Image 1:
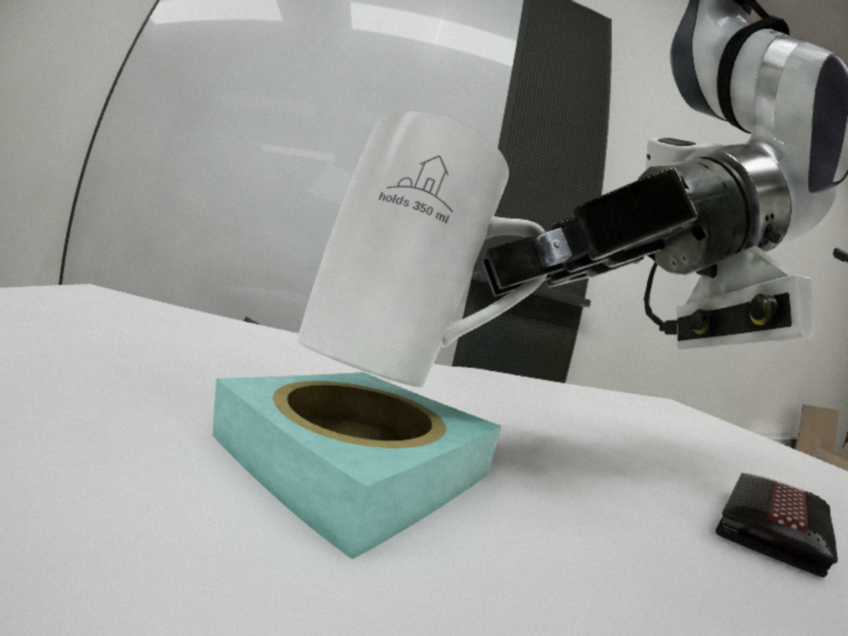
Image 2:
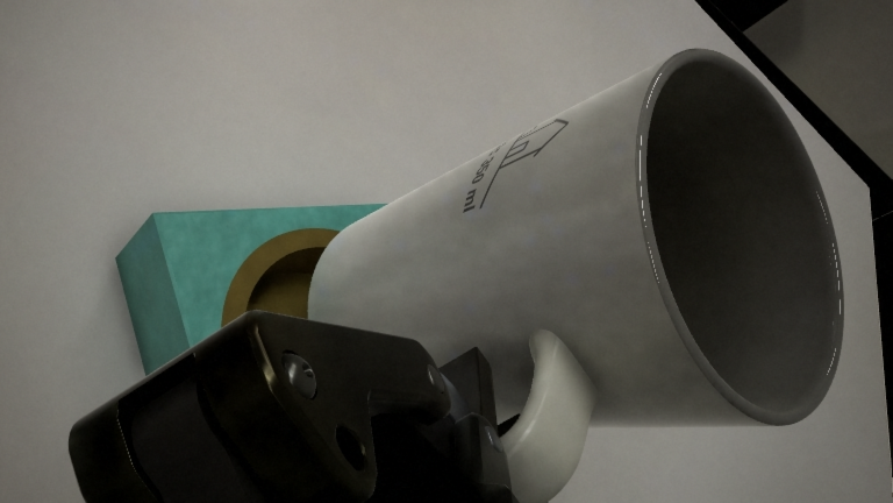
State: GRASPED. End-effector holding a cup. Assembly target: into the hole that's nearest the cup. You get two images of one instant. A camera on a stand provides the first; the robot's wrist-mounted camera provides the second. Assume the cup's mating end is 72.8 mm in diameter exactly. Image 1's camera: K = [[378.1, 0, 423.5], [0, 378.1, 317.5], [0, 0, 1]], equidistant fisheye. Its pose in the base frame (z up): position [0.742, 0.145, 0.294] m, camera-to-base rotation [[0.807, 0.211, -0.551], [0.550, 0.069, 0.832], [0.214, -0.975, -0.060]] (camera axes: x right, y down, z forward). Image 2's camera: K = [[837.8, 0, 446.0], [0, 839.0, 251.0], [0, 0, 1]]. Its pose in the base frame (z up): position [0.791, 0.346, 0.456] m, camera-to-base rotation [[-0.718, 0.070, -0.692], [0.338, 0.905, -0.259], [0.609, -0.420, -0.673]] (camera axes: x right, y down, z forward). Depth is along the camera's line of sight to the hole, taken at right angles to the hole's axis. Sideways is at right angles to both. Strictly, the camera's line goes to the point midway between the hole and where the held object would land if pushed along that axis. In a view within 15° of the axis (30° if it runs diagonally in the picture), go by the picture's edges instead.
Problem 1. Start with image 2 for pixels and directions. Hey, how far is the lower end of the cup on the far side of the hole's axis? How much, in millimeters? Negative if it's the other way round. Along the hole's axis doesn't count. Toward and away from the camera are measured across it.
5.3
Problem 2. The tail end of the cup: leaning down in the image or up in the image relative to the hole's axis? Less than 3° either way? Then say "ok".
Down
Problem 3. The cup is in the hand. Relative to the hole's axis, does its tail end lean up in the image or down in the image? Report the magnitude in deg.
Down, 11.6°
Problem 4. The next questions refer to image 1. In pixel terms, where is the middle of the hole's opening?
[360, 408]
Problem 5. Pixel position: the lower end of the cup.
[359, 364]
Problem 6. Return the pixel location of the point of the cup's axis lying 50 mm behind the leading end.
[392, 275]
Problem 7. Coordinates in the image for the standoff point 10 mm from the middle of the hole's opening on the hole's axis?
[363, 391]
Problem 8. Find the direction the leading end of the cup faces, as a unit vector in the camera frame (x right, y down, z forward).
[-0.33, 0.94, -0.11]
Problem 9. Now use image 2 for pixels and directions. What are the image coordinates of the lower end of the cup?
[397, 320]
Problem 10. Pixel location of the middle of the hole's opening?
[348, 349]
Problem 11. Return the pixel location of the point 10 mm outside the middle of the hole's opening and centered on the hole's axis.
[364, 339]
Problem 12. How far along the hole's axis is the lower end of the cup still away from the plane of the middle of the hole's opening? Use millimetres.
22.9 mm
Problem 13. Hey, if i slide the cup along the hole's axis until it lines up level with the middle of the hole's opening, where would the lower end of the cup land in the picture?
[359, 344]
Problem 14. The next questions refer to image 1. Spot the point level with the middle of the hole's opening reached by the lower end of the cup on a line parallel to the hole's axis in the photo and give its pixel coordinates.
[352, 405]
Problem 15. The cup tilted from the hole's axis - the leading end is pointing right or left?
Left
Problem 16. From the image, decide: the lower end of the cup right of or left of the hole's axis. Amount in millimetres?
Left, 4.6 mm
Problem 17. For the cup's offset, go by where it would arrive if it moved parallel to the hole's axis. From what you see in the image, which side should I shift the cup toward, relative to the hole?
The right
